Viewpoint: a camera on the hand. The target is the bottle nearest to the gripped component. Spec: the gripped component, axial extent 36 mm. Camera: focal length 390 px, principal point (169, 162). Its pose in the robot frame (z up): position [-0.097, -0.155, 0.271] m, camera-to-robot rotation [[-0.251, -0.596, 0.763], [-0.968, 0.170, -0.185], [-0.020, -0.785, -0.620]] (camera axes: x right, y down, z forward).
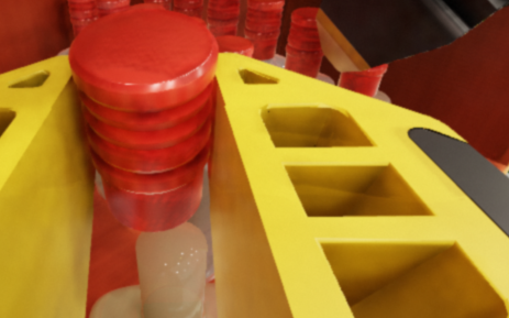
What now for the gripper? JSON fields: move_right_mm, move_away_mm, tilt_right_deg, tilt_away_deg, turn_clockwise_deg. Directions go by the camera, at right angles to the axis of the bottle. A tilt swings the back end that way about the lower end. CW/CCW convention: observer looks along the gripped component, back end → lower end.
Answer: {"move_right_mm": 3.6, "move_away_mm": 2.7, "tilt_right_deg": 0, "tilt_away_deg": 10, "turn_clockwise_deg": 0}

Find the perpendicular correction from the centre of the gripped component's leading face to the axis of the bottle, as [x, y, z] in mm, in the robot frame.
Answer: [1.9, -4.1, 0.0]

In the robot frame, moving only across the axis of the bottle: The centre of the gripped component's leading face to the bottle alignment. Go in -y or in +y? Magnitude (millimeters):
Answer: 4.1 mm -y

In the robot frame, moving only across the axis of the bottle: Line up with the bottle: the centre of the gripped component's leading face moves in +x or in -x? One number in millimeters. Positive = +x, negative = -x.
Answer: 1.9

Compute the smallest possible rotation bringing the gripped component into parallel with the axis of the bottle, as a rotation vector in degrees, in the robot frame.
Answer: [2, 9, 0]
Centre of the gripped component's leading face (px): (154, 192)
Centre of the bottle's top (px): (171, 245)
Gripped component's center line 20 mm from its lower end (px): (149, 124)
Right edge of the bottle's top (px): (207, 243)
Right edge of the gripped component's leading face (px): (201, 190)
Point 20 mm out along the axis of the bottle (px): (170, 187)
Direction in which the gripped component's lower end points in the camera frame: [0.02, 0.67, 0.74]
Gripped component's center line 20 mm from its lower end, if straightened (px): (149, 113)
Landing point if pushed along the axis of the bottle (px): (157, 254)
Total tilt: 9.8 deg
